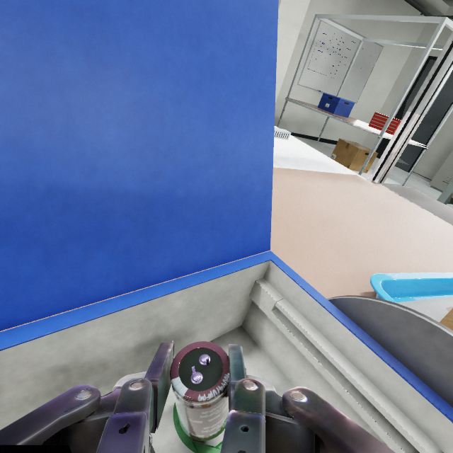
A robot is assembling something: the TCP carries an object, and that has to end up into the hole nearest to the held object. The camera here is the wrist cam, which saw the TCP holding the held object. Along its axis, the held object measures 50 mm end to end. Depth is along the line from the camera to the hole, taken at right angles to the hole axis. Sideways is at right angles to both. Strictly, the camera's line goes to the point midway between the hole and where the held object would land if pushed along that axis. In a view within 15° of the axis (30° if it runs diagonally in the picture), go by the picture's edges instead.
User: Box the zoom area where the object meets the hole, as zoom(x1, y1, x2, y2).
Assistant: zoom(150, 313, 290, 453)
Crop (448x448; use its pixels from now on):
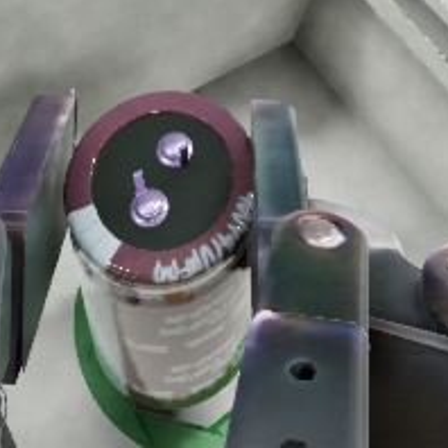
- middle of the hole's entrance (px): x=188, y=317
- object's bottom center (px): x=175, y=314
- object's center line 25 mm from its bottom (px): x=168, y=244
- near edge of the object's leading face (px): x=135, y=405
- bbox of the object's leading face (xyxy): [92, 229, 257, 413]
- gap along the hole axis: 6 mm
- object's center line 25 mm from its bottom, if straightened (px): x=208, y=241
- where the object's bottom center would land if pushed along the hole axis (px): x=168, y=330
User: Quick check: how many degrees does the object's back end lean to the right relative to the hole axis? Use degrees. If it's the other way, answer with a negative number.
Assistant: -13
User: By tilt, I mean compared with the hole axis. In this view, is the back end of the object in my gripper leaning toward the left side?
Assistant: Yes
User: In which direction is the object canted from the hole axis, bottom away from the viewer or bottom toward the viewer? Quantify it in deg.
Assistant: 8° away
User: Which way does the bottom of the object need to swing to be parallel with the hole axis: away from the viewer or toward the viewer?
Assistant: toward
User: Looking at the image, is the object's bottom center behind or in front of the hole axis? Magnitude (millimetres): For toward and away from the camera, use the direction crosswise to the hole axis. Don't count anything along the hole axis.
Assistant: 4 mm in front
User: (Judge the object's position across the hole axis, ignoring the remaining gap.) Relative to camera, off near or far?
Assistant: Near
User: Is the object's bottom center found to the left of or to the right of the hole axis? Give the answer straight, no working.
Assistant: left
